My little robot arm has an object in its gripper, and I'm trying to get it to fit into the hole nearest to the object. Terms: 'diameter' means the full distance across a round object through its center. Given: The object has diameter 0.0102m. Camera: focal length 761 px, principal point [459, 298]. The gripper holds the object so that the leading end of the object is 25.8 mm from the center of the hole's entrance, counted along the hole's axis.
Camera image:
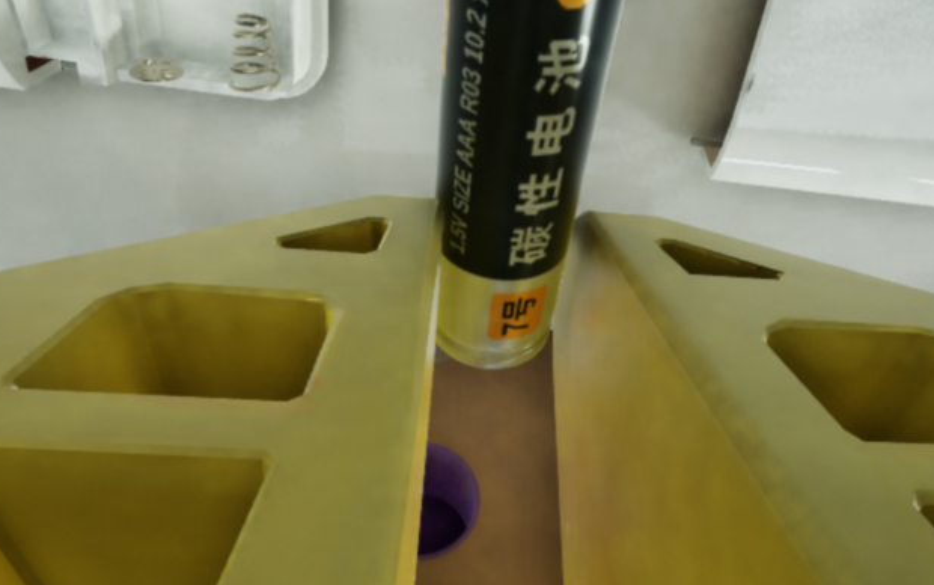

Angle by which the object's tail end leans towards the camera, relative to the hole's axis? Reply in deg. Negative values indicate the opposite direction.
-9
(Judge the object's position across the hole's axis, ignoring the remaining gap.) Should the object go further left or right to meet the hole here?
left
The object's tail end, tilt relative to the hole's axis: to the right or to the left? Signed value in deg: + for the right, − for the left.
1
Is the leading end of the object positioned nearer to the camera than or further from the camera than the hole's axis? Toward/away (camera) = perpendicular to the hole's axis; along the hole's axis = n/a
Further
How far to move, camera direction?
5.1 mm toward the camera.
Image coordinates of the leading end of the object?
[487, 334]
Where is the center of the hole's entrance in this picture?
[419, 498]
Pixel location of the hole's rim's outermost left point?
[363, 495]
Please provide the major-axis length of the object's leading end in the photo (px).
117 px
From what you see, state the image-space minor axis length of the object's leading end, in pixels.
87 px
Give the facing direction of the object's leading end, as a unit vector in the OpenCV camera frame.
[-0.07, 0.70, 0.72]
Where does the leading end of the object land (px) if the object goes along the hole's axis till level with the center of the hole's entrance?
[472, 457]
